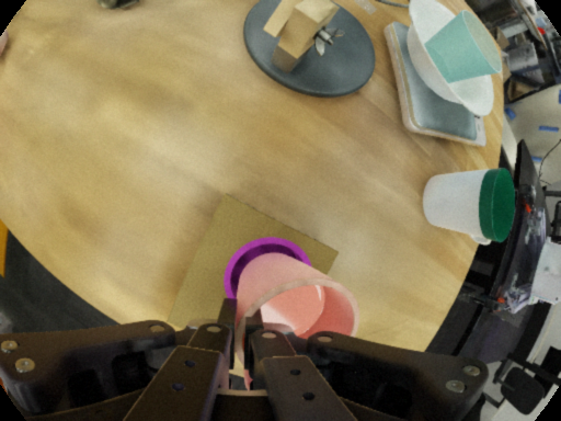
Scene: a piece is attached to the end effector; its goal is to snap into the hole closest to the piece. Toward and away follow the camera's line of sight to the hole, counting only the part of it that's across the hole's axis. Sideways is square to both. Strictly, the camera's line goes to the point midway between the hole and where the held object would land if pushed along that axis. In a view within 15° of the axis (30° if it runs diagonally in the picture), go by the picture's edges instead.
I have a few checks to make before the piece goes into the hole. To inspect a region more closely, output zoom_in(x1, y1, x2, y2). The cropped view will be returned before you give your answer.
zoom_in(170, 190, 360, 380)
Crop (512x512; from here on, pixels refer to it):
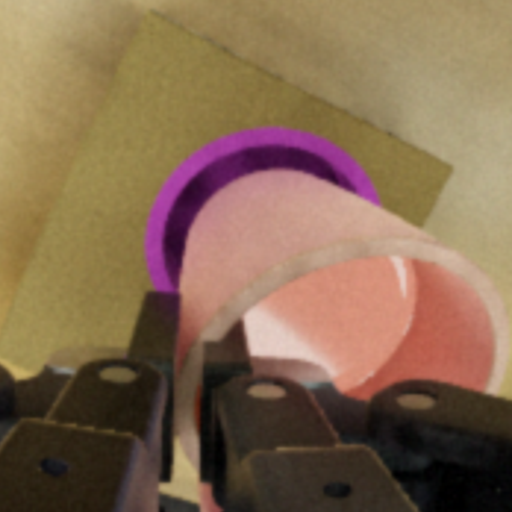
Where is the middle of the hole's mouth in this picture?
[268, 246]
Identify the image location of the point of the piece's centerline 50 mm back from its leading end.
[328, 350]
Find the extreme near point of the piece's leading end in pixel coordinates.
[238, 176]
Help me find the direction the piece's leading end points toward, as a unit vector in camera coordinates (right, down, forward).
[-0.26, -0.11, 0.96]
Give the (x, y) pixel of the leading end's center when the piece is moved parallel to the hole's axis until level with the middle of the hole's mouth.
[270, 245]
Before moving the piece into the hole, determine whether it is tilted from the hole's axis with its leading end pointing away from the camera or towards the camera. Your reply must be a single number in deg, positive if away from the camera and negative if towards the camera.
-3
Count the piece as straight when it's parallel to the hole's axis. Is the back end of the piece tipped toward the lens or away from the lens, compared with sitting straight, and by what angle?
Away from the lens, 3°
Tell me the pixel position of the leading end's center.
[272, 250]
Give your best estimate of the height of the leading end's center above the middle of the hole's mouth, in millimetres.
3.7 mm
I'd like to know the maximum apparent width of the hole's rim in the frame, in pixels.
208 px
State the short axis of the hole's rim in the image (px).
188 px
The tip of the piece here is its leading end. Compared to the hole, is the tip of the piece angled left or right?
Left.
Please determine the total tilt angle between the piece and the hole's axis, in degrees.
3°
